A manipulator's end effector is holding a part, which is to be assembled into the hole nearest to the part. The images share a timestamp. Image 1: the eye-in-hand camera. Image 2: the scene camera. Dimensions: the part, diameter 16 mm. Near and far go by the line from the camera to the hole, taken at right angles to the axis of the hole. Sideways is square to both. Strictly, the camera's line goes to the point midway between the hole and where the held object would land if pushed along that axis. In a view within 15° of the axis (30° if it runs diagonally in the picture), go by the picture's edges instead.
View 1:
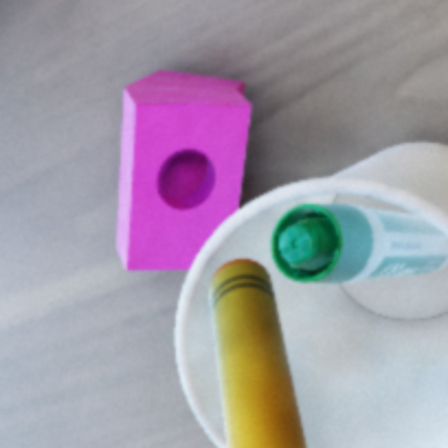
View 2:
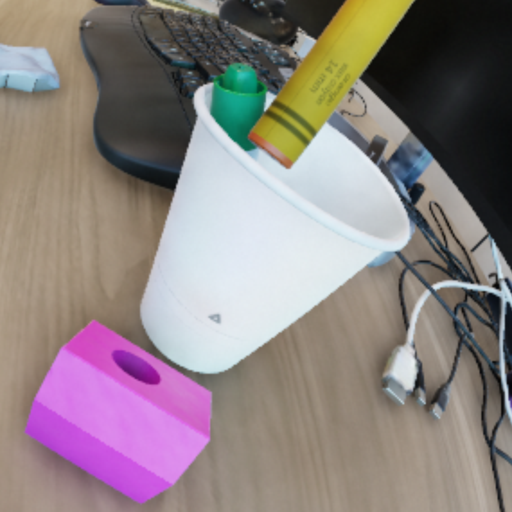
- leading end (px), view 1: (240, 285)
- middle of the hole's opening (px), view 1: (186, 180)
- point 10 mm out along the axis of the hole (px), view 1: (193, 190)
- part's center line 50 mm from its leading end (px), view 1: (259, 403)
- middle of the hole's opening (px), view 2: (136, 366)
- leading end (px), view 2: (267, 154)
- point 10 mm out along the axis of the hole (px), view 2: (151, 342)
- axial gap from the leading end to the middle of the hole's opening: 80.5 mm
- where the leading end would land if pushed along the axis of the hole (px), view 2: (137, 371)
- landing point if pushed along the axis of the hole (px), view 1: (176, 182)

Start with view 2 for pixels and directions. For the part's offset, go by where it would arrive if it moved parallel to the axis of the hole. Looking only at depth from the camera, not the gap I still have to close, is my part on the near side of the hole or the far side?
It's on the near side.

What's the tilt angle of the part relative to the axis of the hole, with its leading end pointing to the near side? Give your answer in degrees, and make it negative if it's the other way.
-9

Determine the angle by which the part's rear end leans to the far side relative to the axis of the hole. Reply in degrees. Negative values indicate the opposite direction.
-9

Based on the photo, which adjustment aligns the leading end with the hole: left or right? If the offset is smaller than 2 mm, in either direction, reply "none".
none

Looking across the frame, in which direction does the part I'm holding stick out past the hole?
To the right.

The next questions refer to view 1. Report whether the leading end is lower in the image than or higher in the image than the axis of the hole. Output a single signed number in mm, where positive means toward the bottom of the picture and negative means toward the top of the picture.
0.7
